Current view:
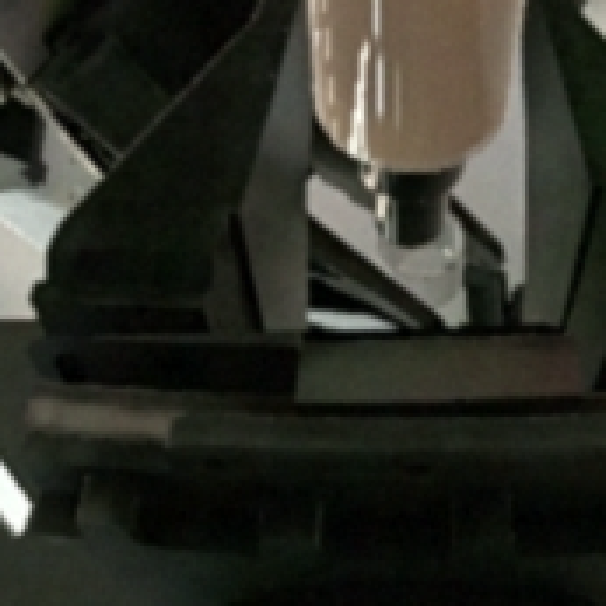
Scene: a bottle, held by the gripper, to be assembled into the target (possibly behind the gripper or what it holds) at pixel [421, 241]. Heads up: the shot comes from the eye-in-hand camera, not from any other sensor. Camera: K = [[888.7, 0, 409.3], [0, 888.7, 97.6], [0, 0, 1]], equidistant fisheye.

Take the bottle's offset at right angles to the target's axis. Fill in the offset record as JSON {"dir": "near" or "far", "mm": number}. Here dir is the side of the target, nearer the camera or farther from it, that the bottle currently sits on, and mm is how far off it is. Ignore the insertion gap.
{"dir": "near", "mm": 10.1}
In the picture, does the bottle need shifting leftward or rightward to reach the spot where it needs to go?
It needs shifting rightward.
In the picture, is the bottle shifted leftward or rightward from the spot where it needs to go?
It's shifted leftward.
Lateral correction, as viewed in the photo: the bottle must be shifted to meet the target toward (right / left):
Right
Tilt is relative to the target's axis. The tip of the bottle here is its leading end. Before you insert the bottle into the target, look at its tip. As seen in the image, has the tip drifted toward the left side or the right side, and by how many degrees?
The left side, 6 degrees
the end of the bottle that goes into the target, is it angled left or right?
left
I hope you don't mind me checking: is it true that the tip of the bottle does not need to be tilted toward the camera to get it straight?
Yes
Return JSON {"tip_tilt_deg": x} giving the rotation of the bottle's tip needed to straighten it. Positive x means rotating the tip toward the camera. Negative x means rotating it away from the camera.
{"tip_tilt_deg": -11}
